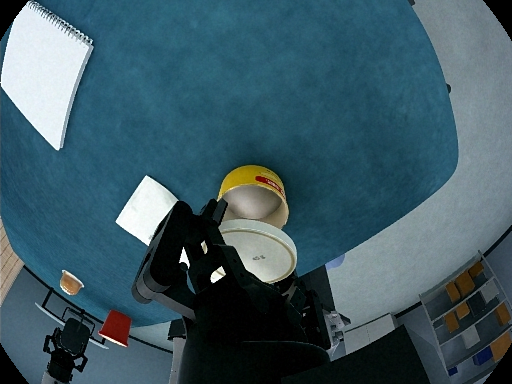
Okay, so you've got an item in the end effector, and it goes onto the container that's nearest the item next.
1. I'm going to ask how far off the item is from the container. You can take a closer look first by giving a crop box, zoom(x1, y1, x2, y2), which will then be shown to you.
zoom(170, 130, 320, 280)
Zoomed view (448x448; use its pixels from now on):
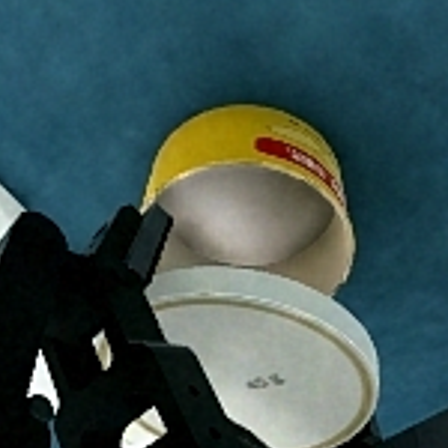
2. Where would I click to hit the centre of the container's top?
(242, 255)
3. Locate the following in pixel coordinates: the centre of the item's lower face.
(236, 367)
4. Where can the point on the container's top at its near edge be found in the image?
(247, 159)
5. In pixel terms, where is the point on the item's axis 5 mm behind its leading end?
(233, 381)
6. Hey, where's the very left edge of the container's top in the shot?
(131, 248)
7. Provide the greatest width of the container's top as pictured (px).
222 px
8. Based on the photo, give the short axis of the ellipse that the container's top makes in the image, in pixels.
168 px
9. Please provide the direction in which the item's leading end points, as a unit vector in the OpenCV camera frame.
[0.11, -0.58, 0.80]
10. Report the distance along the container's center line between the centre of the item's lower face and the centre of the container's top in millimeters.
44.6 mm
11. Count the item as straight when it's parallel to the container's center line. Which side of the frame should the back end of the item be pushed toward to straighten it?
Right
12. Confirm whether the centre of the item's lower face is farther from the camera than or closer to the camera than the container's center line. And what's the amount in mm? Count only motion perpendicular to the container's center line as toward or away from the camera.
farther, 1.4 mm
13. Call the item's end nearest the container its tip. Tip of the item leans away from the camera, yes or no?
No
